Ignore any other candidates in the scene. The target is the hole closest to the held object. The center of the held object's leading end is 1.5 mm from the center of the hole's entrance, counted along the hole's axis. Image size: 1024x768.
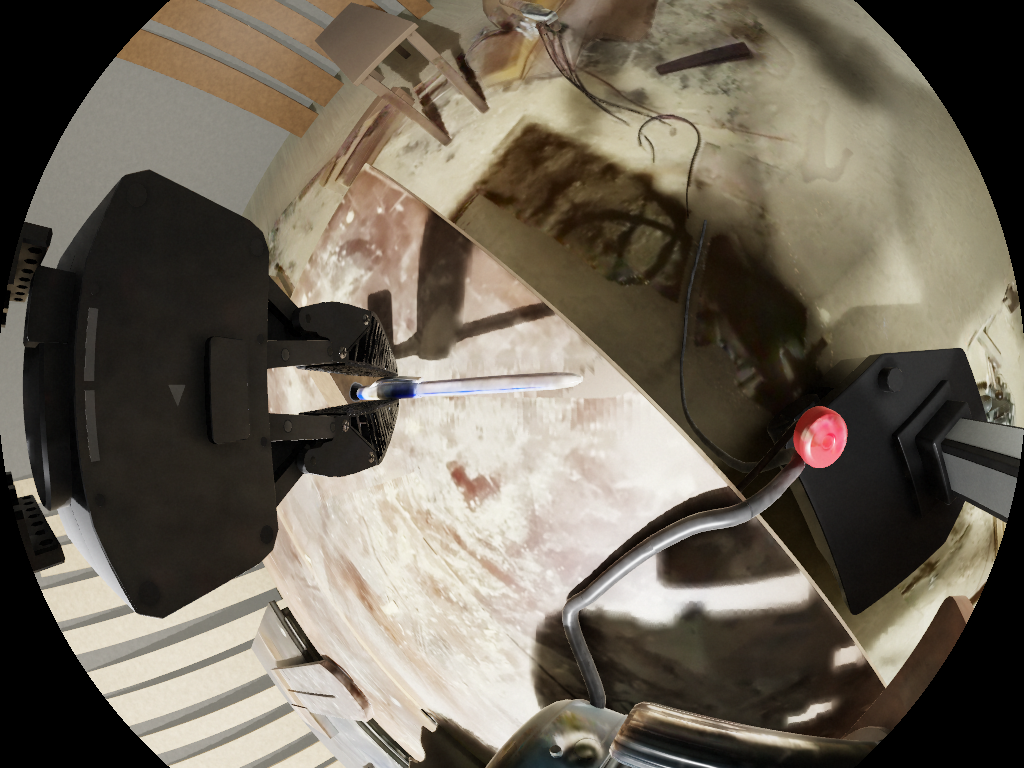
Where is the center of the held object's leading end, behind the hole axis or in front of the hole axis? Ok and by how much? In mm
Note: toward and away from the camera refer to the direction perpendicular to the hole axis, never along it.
behind, 2 mm
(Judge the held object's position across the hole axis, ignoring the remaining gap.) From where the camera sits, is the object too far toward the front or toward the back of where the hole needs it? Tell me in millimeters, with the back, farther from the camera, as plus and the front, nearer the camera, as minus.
+2 mm
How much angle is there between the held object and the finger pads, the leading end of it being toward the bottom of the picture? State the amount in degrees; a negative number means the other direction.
1
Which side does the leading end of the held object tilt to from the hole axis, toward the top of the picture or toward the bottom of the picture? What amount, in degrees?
0 degrees
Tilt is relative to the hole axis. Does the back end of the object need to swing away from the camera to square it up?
Yes
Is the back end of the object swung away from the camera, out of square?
No
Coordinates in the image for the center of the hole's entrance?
(356, 392)
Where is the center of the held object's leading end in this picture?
(361, 392)
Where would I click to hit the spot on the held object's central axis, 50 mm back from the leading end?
(410, 390)
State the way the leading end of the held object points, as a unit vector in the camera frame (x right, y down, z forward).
[-0.83, 0.05, 0.56]
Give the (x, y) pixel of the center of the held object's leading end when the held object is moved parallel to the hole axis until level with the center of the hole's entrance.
(359, 392)
